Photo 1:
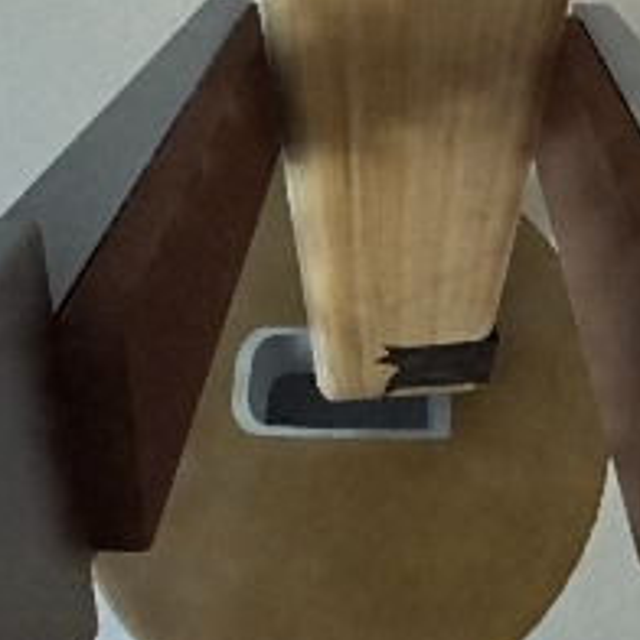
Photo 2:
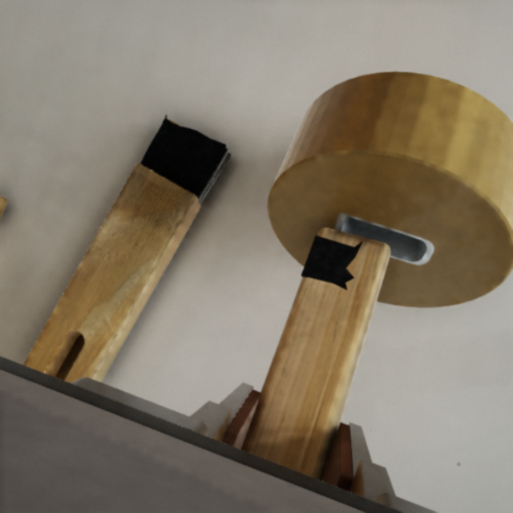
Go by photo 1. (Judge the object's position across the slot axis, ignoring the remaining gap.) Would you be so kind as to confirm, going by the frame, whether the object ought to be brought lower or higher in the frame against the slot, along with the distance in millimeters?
Lower, 1 mm

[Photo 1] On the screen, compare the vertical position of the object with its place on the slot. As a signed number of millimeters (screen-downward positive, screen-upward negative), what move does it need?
+1 mm

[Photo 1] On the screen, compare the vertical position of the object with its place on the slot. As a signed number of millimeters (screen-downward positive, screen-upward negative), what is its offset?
-1 mm

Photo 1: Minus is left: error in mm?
9 mm

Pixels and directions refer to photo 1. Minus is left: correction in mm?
-9 mm

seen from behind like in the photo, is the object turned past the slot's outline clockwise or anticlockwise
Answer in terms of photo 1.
anticlockwise

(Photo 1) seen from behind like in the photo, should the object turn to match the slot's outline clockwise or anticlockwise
clockwise

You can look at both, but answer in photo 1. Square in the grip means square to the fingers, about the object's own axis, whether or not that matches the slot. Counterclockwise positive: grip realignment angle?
-6°

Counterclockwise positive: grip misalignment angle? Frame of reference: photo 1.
+6°

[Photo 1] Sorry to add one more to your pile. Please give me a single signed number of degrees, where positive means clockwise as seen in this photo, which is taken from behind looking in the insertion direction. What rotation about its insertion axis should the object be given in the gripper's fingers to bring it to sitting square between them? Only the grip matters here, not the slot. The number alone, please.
6

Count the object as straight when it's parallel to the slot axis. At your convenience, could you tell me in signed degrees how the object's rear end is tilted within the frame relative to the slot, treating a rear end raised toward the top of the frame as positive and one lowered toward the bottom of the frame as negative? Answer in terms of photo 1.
+6°
